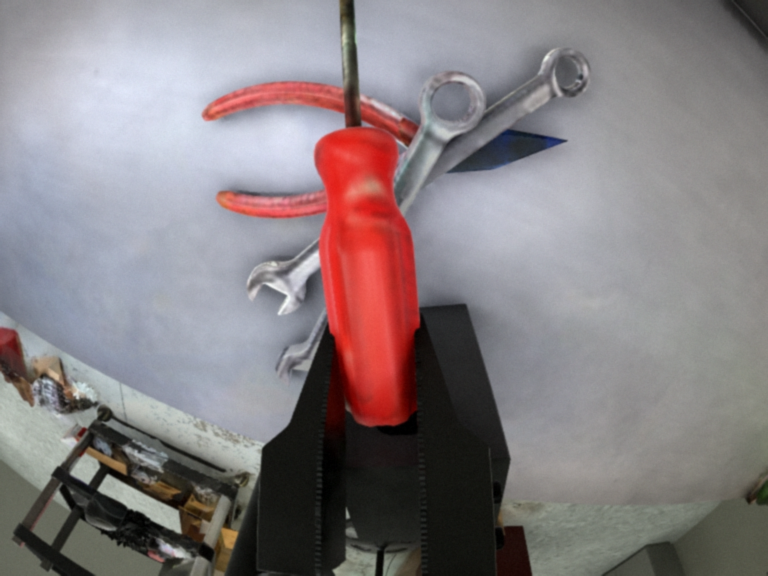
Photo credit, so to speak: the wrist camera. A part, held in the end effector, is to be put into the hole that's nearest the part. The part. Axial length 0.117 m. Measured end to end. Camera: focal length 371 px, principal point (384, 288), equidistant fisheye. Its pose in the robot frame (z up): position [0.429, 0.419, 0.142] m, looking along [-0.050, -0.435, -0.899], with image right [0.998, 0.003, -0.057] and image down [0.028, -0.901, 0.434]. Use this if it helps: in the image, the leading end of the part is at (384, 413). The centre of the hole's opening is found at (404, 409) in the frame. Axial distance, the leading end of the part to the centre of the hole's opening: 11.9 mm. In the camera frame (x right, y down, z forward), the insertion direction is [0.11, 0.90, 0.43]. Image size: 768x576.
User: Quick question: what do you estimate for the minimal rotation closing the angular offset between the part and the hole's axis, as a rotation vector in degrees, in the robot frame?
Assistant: [13, 1, 0]
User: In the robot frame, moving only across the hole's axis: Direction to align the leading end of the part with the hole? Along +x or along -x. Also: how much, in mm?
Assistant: +x, 3.9 mm
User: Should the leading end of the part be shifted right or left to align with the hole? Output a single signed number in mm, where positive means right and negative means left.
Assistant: 5.6
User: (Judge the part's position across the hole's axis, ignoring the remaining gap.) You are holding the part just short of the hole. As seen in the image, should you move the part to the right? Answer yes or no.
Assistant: Yes
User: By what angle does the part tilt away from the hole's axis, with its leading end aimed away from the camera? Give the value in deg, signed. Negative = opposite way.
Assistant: -13
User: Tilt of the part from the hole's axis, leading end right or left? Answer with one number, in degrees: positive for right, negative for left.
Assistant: -2
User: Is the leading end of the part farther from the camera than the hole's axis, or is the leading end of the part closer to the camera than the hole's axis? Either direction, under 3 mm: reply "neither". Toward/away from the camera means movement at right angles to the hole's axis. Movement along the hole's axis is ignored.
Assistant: closer
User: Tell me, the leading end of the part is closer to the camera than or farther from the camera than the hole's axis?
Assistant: closer
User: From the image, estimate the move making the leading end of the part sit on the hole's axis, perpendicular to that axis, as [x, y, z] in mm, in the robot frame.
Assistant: [3.9, 0.5, -13.4]
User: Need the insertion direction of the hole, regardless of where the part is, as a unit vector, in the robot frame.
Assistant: [0.12, -0.99, 0.00]
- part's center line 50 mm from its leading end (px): (362, 213)
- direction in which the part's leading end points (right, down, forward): [0.10, 0.97, 0.22]
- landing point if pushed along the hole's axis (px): (389, 442)
